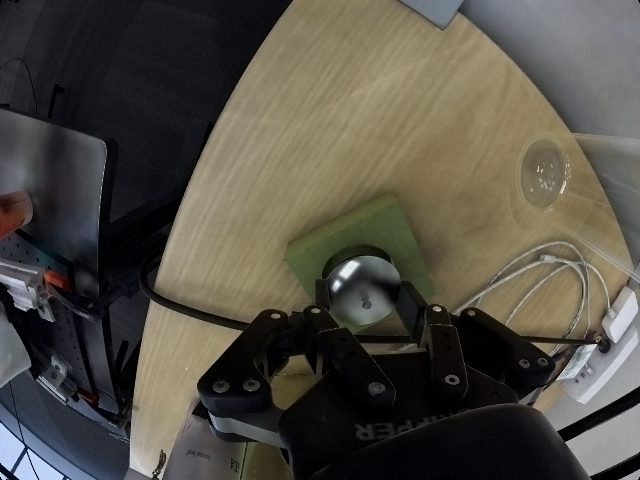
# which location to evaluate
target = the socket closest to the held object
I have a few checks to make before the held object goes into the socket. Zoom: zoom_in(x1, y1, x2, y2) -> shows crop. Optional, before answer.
zoom_in(260, 180, 410, 330)
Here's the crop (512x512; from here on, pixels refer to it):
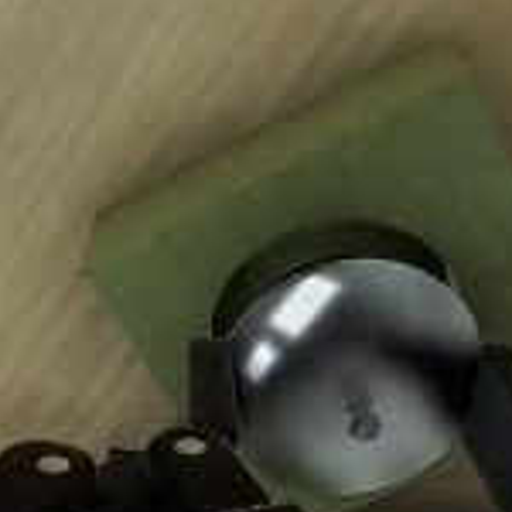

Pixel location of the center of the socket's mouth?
(338, 339)

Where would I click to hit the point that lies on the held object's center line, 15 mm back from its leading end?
(358, 406)

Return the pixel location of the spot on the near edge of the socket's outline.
(307, 223)

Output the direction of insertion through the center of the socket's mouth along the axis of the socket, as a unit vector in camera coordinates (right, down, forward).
[-0.01, -0.36, 0.93]

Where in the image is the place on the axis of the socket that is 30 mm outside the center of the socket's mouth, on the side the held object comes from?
(360, 419)

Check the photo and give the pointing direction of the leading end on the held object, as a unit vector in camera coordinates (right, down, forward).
[-0.02, -0.34, 0.94]

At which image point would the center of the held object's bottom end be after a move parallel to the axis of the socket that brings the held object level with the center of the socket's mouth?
(333, 320)

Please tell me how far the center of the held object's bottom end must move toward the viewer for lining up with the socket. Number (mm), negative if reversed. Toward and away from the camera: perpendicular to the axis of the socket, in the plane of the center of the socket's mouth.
-4.8

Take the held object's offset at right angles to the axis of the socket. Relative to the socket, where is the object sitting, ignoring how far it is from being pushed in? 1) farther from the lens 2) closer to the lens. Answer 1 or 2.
2

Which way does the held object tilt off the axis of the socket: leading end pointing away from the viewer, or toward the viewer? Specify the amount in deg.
Away, 1°
